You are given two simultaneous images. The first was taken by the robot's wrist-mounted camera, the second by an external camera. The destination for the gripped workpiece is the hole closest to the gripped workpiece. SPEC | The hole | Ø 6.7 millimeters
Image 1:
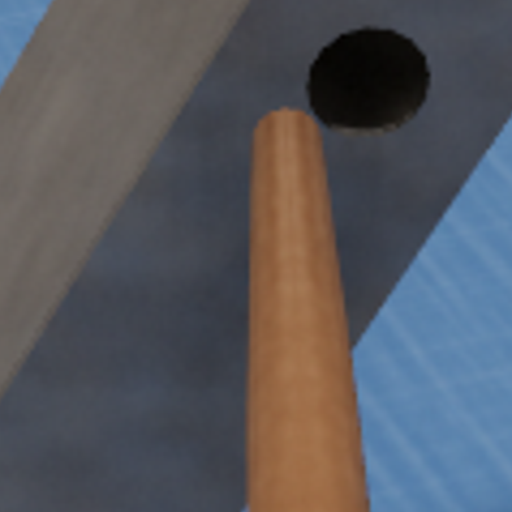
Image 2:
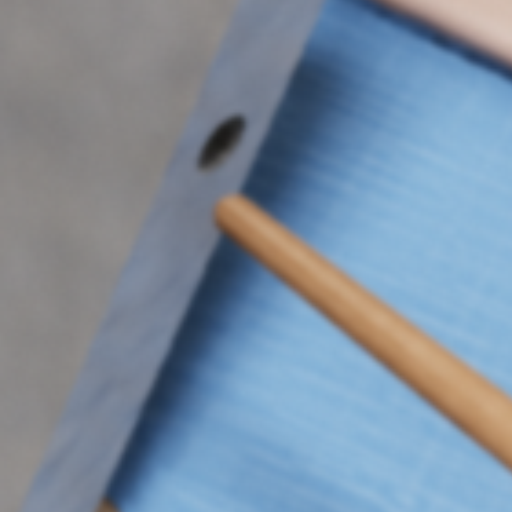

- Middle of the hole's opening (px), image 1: [368, 83]
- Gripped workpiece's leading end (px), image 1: [286, 134]
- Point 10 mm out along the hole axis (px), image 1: [400, 166]
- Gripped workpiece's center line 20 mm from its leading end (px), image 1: [295, 287]
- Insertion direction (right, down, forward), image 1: [-0.08, -0.48, 0.87]
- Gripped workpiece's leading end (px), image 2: [222, 205]
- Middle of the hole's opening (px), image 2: [221, 144]
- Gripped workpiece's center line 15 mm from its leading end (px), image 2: [337, 296]
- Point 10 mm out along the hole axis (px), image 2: [303, 199]
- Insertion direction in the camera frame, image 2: [-0.83, -0.51, 0.21]
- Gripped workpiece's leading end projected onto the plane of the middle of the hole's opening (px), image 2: [184, 179]
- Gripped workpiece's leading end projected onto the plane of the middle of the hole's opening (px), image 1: [274, 96]
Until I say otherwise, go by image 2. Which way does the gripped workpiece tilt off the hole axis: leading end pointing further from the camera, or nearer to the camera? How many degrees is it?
8° further
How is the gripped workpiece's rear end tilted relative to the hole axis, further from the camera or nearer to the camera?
Nearer
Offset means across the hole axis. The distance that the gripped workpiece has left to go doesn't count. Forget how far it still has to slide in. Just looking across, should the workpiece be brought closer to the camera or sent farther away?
farther away
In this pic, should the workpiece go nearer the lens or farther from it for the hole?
Farther
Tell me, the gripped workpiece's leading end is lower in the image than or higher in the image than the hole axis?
Lower
